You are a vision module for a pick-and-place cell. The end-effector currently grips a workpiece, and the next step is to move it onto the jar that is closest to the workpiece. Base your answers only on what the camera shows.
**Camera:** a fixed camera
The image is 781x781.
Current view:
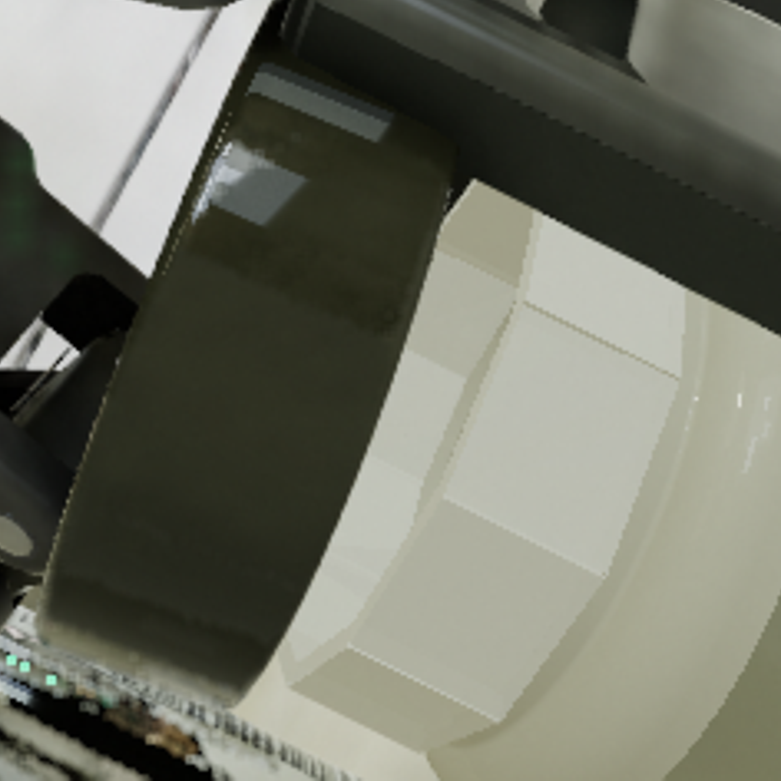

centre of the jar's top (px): [400, 389]
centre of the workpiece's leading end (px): [334, 353]
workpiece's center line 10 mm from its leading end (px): [195, 301]
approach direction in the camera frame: [0.90, 0.44, -0.01]
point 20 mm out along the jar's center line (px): [135, 257]
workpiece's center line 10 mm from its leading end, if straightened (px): [201, 287]

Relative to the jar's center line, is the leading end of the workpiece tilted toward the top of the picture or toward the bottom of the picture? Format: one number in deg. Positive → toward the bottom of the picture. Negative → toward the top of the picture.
-6

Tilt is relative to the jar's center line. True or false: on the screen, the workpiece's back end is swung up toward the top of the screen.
False

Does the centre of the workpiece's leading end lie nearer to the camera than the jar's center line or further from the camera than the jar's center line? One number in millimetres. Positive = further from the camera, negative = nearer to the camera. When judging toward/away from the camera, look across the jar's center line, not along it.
-0.4

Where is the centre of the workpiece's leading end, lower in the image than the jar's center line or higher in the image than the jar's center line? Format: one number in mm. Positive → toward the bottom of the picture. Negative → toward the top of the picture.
-0.2
